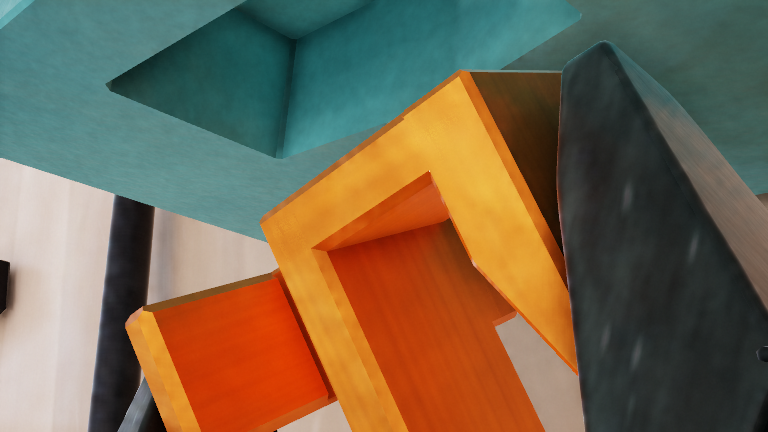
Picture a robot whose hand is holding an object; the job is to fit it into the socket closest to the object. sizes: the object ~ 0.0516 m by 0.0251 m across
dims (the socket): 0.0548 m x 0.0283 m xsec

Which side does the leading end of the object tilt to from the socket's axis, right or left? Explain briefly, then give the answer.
Leading end at (341,202)
20 mm back along its center line: (425,382)
If it were straight, that would be at (322,400)
The difference has a component of 102.6 px right
At about 10.29 px/mm, that's 102.6 / 10.29 = 10.0 mm
Its rear end leans asin(10.0 / 20) = 30° that way, so its leading end points left
=> Left
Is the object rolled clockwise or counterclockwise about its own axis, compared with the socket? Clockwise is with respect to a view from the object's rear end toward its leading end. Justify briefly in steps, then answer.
Across its leading end, its midline runs from (204,297) to (540,66)
Matched to the socket, that would run from (209,295) to (536,66)
So it's rolled about 2° clockwise
=> Clockwise
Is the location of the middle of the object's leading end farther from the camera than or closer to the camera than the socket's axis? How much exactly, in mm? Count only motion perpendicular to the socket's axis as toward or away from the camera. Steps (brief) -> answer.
Leading end at (341,202), socket at (331,66)
Gap along the axis ≈ 16.9 mm
Pushed straight in, it lands at (356,57)
Its miss has a component of 11.9 px closer to the camera
Scale that way ≈ 4.4 px/mm
Offset = 11.9 / 4.4 = 2.7 mm
=> Closer, 2.7 mm
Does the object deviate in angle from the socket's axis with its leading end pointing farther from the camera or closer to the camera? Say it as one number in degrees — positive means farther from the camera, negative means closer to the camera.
-5
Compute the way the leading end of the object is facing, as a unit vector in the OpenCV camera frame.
[-0.42, -0.89, 0.17]
